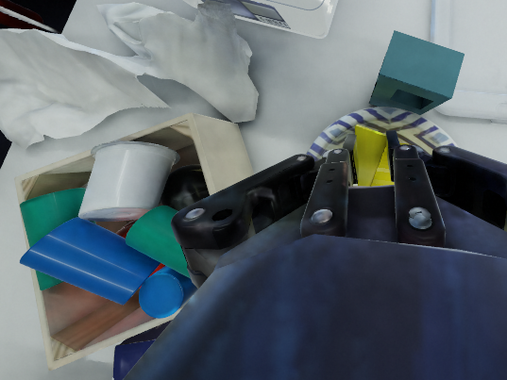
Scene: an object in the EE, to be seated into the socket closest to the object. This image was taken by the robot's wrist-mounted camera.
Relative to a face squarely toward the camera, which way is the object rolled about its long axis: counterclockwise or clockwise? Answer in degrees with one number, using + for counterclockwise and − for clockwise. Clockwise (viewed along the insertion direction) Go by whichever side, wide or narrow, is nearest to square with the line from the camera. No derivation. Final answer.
-3

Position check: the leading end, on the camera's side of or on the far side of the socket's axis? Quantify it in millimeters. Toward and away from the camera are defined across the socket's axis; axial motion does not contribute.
Hard to tell from this view: probably between 12 mm to the camera's side and 1 mm to the camera's side. A closer look or another angle would help.

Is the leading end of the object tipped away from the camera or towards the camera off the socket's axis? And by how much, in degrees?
Towards, 10 degrees

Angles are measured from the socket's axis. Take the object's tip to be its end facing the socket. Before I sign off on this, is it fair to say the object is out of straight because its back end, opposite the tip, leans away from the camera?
Yes

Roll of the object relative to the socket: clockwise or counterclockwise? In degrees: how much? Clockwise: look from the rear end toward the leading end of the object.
Counterclockwise, 1 degree

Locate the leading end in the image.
[371, 130]

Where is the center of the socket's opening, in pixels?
[409, 100]

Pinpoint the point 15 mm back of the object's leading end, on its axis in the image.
[364, 148]

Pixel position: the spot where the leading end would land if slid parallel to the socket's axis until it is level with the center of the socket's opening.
[384, 90]

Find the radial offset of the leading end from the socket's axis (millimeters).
22 mm
